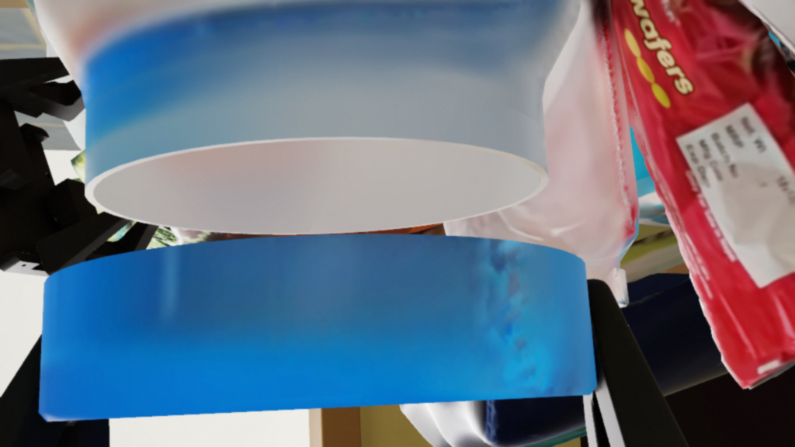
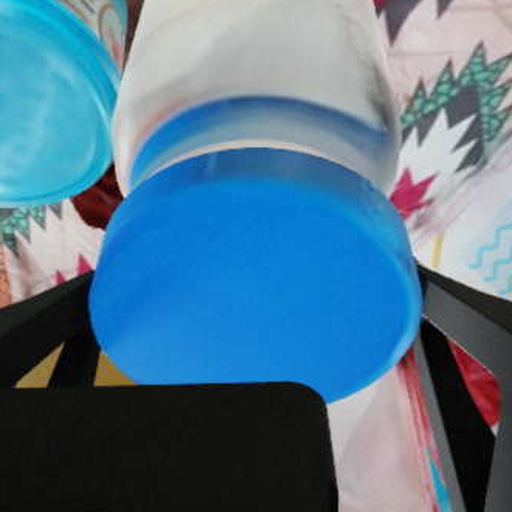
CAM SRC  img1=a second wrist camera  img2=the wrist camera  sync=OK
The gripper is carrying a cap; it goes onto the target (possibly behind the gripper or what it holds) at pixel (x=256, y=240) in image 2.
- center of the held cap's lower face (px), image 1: (323, 286)
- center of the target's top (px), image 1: (322, 198)
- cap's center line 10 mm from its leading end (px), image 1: (325, 352)
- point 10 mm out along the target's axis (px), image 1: (324, 259)
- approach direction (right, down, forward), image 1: [-0.05, -0.98, 0.17]
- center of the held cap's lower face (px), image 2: (257, 268)
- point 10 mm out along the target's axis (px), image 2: (256, 268)
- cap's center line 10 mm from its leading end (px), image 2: (257, 299)
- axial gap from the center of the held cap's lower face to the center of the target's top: 14.8 mm
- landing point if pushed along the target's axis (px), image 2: (258, 226)
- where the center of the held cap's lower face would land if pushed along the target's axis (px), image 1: (319, 190)

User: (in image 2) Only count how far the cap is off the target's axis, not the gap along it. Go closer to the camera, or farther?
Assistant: Farther.

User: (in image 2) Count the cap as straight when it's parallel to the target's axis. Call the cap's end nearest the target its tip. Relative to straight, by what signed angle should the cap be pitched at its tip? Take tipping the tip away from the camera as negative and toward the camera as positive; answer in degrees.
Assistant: +2°

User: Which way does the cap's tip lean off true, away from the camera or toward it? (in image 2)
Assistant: Away

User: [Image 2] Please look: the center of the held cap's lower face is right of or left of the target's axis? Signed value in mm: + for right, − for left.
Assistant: 0.5

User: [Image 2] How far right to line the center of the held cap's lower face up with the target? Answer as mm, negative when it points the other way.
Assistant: -0.5

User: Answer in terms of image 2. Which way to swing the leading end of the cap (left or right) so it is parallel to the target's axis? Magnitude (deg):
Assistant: 0°
